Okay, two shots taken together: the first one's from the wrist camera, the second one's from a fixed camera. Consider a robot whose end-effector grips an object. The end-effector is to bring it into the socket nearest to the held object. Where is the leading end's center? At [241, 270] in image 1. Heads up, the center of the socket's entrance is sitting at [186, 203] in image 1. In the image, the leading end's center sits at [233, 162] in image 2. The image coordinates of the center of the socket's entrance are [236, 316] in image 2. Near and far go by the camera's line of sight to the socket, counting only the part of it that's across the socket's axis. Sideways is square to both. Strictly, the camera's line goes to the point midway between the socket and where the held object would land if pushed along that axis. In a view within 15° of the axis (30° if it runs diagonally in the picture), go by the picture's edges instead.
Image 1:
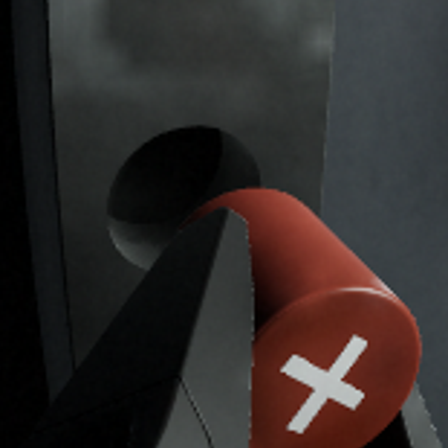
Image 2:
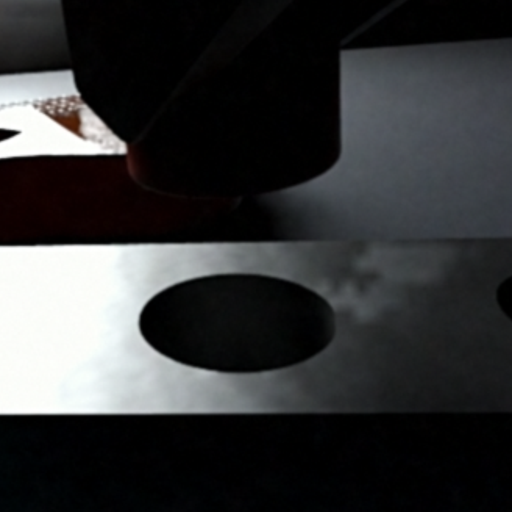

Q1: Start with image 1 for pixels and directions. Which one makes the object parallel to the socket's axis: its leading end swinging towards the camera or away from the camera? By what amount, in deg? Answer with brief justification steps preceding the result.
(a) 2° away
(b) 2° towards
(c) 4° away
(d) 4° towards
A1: Leading end at [241, 270]
30 mm back along its center line: [326, 375]
If it were straight, that would be at [331, 386]
The difference has a component of 11.1 px towards the camera
At about 4.94 px/mm, that's 11.1 / 4.94 = 2.2 mm
Its tail end leans asin(2.2 / 30) = 4° that way, so its leading end points away from the camera
Final answer: d

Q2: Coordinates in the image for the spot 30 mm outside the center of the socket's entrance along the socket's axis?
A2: [253, 293]

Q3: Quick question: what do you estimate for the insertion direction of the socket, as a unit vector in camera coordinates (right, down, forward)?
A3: [-0.44, -0.38, 0.81]

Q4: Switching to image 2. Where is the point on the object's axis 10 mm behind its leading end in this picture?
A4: [227, 91]

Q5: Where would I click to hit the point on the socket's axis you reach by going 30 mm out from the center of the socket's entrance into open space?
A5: [235, 120]

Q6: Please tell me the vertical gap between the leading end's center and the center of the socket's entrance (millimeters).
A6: 23.9

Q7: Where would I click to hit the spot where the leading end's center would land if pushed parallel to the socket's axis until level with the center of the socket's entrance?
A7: [234, 314]

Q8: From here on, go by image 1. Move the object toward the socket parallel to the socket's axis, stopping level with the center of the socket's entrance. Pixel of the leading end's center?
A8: [189, 201]
